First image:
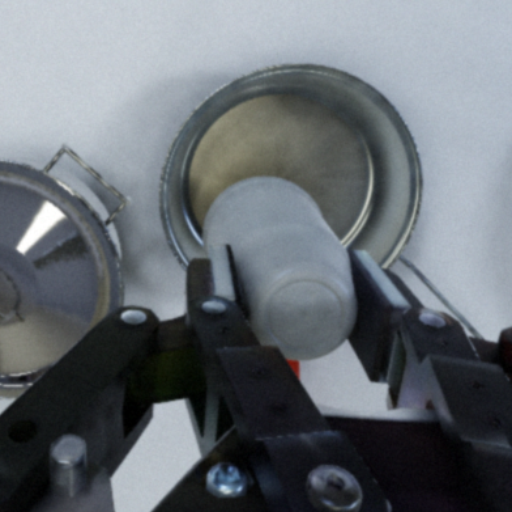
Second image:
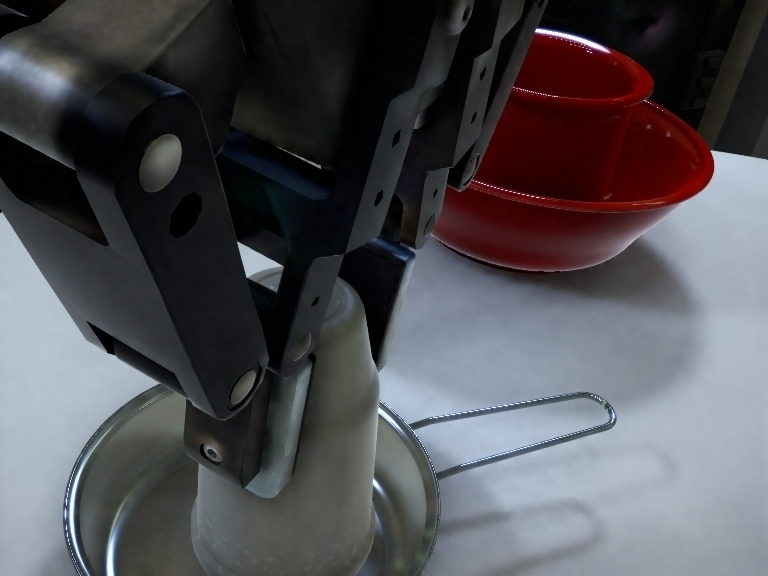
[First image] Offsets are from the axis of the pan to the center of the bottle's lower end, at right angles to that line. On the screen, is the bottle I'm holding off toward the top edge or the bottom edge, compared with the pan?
bottom
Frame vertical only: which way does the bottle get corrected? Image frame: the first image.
Toward the top
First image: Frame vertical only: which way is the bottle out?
Toward the bottom
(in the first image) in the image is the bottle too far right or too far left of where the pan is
too far left
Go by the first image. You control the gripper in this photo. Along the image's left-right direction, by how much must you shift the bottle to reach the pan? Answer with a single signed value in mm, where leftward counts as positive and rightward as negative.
-9.8 mm
